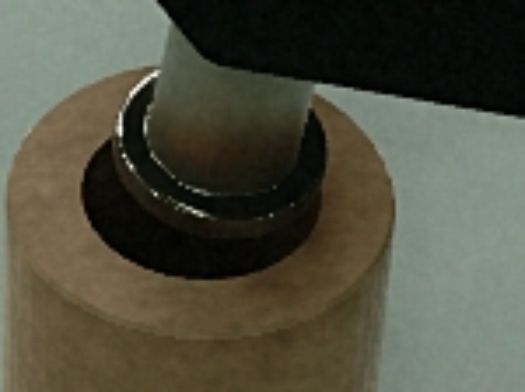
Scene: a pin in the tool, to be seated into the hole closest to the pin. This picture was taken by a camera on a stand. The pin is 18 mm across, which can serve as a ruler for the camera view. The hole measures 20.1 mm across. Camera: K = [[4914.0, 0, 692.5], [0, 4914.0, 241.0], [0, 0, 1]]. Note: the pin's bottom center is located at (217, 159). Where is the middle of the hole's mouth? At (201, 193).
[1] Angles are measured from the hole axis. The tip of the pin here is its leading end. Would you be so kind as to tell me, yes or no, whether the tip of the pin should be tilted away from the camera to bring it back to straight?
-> No
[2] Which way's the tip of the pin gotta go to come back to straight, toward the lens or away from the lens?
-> Toward
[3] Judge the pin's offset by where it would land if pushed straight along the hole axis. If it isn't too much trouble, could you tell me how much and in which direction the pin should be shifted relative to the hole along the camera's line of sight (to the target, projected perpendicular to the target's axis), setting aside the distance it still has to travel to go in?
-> 2.8 mm toward the camera
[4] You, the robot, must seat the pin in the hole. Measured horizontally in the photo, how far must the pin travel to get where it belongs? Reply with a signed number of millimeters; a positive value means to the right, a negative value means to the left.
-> -1.2 mm
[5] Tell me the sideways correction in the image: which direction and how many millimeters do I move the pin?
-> Left, 1.2 mm
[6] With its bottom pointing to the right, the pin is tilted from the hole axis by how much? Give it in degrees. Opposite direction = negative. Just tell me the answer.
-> -7
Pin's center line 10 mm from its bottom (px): (236, 82)
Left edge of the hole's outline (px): (81, 186)
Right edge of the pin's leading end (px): (323, 173)
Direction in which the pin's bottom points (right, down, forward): [-0.23, 0.62, 0.75]
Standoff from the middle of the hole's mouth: 1.4 mm
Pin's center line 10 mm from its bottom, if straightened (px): (222, 73)
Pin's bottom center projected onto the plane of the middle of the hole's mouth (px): (216, 171)
